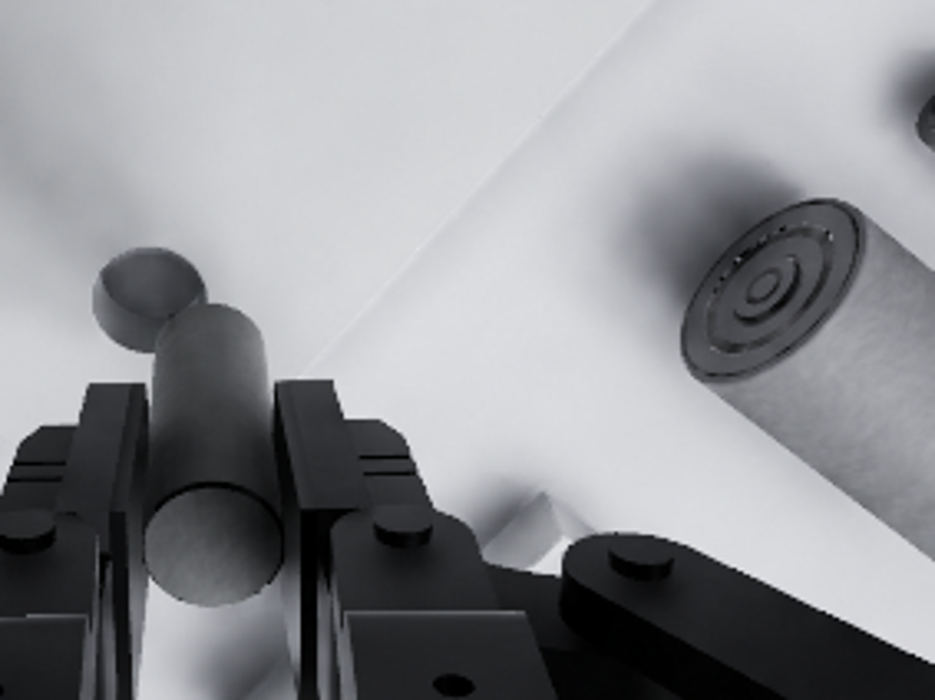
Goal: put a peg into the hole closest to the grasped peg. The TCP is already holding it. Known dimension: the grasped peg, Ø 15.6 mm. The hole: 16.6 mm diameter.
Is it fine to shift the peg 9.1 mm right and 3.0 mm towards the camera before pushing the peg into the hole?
No. That move goes the wrong way. Move the peg 9.1 mm left and 3.0 mm towards the camera. Then push it straight in.
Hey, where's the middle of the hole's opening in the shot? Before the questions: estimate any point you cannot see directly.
[149, 301]
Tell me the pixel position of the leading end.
[210, 352]
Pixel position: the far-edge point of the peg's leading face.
[206, 402]
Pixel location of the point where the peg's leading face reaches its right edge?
[265, 355]
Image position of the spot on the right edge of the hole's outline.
[206, 304]
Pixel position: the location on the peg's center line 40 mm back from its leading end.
[212, 503]
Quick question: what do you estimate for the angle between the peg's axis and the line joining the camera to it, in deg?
25 degrees
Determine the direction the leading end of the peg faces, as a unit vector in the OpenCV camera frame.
[0.01, -0.35, 0.94]
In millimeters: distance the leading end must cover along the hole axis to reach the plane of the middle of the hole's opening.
10.3 mm
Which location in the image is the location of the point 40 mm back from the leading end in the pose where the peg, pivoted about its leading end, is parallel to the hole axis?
[209, 501]
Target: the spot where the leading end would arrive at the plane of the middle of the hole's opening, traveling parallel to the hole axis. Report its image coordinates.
[210, 323]
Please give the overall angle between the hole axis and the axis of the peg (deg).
0 degrees
